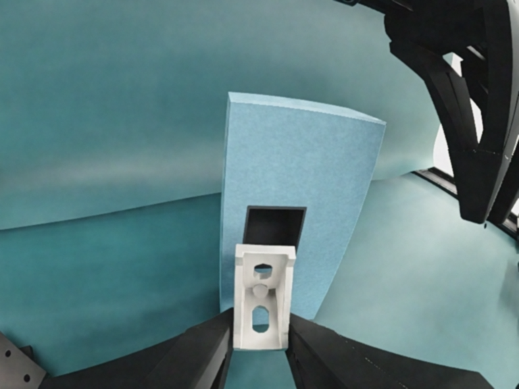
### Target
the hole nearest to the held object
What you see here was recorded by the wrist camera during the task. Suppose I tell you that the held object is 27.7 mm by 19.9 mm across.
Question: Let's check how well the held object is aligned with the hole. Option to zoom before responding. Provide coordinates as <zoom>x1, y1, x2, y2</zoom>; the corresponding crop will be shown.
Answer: <zoom>180, 170, 380, 370</zoom>
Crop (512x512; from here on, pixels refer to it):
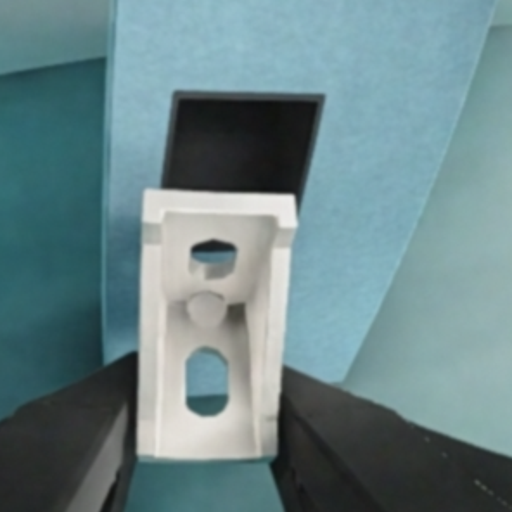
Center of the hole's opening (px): [236, 180]
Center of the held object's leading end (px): [210, 250]
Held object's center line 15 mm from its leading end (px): [212, 348]
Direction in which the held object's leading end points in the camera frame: [0.00, -0.65, 0.76]
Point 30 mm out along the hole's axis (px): [278, 326]
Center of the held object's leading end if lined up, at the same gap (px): [256, 250]
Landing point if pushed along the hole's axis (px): [196, 178]
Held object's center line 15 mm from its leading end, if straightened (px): [228, 335]

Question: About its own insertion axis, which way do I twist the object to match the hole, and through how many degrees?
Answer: Clockwise, through 4 degrees.

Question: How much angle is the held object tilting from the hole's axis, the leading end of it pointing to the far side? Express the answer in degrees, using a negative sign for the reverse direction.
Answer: -10

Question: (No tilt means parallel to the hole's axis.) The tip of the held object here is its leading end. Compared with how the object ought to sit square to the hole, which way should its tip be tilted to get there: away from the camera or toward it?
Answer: Away from the camera

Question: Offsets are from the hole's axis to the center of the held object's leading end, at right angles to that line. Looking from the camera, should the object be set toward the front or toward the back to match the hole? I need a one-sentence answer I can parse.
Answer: It should be set toward the back.

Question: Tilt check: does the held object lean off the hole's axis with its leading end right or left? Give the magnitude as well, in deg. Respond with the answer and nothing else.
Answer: Right, 10 degrees

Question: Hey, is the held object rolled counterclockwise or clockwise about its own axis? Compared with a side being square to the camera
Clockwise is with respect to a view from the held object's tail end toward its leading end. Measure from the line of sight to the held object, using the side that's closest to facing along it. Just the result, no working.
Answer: Clockwise

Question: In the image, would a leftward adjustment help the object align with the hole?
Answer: No

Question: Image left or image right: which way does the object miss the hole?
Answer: Image left
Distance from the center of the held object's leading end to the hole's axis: 6.7 mm
